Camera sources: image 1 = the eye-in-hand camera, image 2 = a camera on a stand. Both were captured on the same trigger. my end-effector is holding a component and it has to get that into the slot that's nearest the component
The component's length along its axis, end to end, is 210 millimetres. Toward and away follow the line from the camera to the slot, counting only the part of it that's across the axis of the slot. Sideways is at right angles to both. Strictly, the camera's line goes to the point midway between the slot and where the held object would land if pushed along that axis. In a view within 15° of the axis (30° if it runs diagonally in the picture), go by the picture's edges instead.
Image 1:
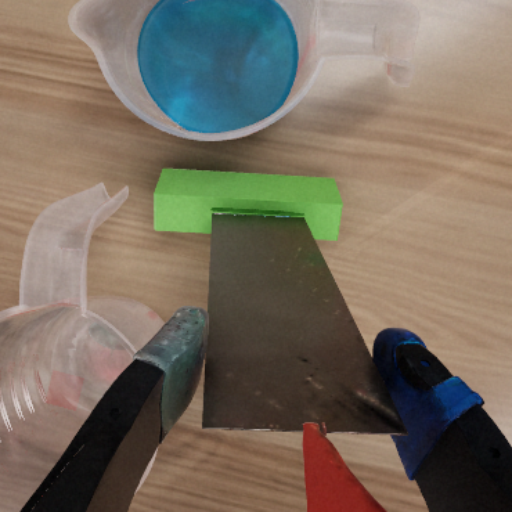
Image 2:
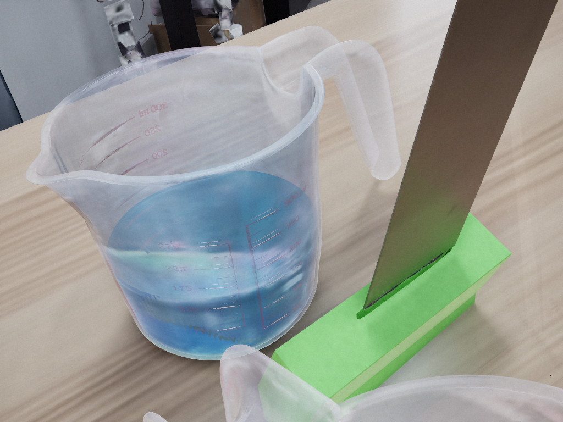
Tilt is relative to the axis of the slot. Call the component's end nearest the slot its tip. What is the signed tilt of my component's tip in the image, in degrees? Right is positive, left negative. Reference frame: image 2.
10.0°
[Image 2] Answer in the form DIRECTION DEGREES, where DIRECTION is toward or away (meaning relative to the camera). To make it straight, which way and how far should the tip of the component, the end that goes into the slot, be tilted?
away 6.4
